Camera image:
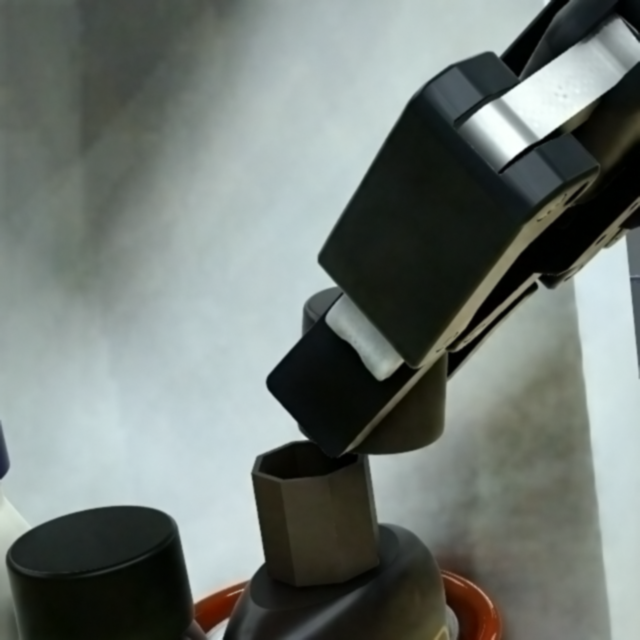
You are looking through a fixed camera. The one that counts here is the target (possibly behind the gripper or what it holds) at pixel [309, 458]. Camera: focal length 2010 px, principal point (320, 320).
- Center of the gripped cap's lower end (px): (370, 426)
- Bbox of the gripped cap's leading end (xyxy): [297, 398, 444, 455]
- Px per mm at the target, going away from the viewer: 1.7
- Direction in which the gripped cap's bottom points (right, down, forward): [-0.02, 0.94, 0.33]
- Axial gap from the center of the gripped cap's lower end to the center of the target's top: 6.4 mm
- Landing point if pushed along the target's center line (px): (375, 455)

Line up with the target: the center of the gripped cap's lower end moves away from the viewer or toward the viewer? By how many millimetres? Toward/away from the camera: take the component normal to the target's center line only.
Away, 3.9 mm

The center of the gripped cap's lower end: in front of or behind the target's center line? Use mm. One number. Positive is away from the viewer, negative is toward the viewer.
-3.9

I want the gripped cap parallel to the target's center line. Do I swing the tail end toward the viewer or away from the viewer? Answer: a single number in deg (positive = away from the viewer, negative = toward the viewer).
3

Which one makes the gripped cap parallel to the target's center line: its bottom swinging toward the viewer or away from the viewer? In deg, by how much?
Toward, 3 deg

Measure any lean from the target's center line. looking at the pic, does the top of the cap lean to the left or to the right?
right

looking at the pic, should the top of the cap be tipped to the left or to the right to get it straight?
left
